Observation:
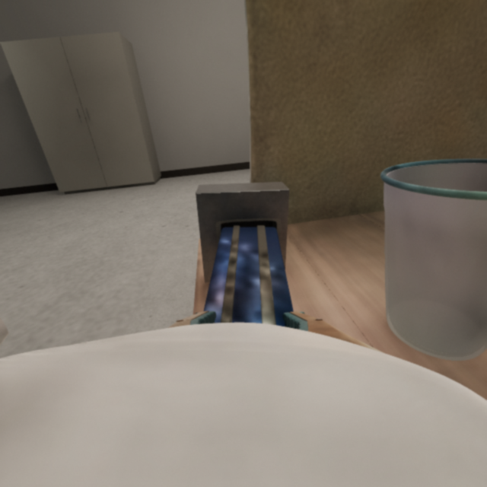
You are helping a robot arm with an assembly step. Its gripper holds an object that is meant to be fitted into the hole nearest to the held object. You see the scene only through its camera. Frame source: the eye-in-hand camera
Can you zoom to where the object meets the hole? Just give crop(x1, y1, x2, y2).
crop(180, 190, 330, 340)
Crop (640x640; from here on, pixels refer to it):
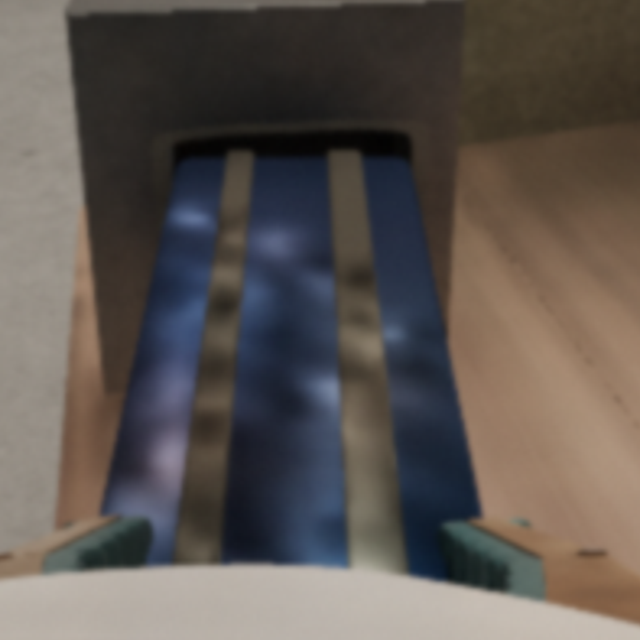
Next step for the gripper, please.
Swing the object's back end 6.0 degrees right and 3.2 degrees to the near side, pivoting on its leading end. Then slide it straight in.
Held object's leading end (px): (293, 209)
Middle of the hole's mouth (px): (292, 200)
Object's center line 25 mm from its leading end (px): (293, 260)
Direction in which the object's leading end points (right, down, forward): [0.02, -0.48, 0.88]
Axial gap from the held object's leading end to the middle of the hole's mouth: 4.7 mm
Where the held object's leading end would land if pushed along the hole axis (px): (292, 201)
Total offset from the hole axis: 0.2 mm
